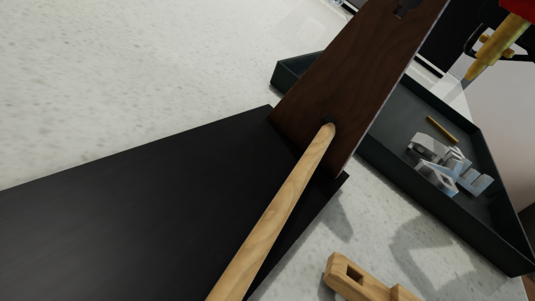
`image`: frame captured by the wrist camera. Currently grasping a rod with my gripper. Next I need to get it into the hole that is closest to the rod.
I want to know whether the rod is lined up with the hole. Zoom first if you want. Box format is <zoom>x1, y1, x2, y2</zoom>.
<zoom>280, 70, 380, 170</zoom>
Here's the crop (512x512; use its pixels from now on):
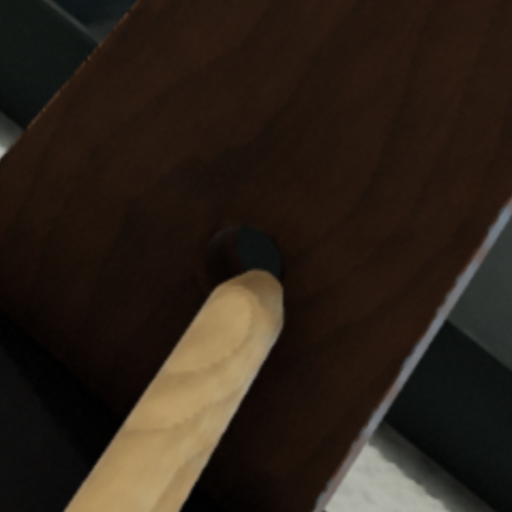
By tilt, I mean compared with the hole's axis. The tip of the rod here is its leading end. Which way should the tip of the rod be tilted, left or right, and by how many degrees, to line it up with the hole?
Right, 6 degrees
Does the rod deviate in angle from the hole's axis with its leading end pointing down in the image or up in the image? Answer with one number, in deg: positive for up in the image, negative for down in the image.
+10
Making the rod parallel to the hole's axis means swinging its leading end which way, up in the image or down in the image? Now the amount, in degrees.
Down, 10 degrees
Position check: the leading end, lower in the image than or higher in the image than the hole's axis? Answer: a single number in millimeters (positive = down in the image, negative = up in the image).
+1.5
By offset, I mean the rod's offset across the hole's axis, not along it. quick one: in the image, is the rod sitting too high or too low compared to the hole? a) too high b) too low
b
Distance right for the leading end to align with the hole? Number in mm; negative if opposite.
-3.6
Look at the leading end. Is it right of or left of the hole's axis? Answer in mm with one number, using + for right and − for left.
+3.6
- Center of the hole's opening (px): (240, 265)
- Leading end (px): (258, 291)
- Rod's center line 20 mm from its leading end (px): (208, 373)
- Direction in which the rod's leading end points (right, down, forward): [0.40, -0.45, 0.80]
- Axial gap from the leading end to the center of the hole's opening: 3.9 mm
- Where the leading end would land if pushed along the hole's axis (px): (270, 283)
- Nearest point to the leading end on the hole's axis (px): (227, 273)
